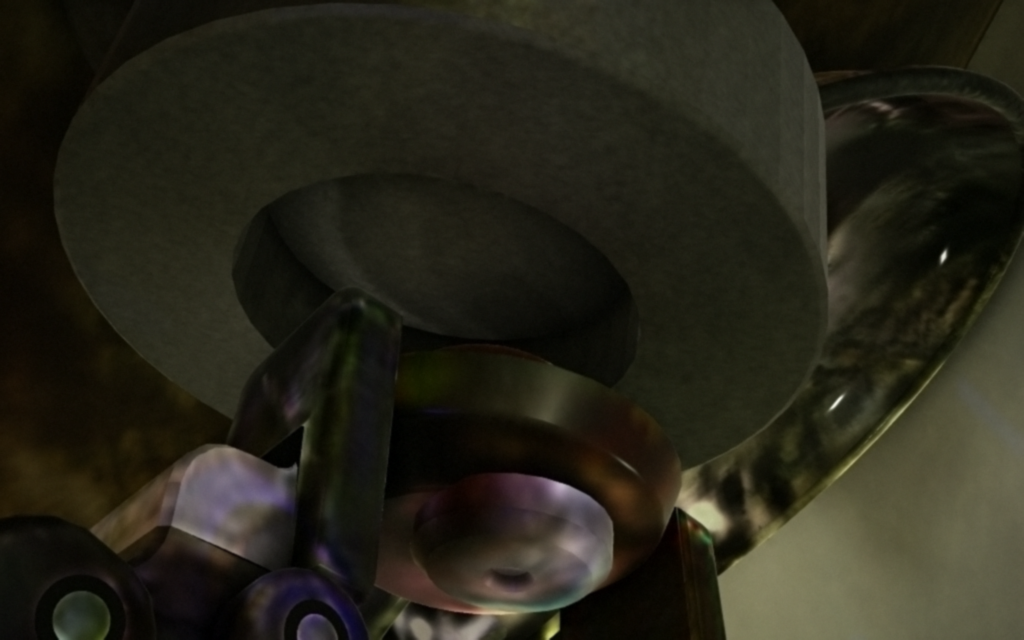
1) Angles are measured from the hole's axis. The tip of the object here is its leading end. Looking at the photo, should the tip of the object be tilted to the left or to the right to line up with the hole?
To the right.
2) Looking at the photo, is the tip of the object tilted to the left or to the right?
To the left.
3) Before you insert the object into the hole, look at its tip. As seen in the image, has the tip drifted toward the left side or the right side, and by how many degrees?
The left side, 2.8 degrees
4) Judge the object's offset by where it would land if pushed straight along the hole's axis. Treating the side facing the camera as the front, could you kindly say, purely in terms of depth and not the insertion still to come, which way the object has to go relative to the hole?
Toward the front
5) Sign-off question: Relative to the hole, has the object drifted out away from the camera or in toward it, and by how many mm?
Out away from the camera, 4 mm
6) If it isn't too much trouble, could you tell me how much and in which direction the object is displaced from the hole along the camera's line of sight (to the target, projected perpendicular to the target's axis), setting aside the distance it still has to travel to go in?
4 mm away from the camera
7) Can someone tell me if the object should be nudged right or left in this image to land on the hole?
It should be nudged left.
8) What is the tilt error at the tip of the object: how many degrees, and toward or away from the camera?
3.8° away from the camera
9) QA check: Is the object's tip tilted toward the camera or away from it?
The tip is tilted 3.8° away from the camera.
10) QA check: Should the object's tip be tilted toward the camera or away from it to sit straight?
The tip should be tilted 3.8° toward the camera.
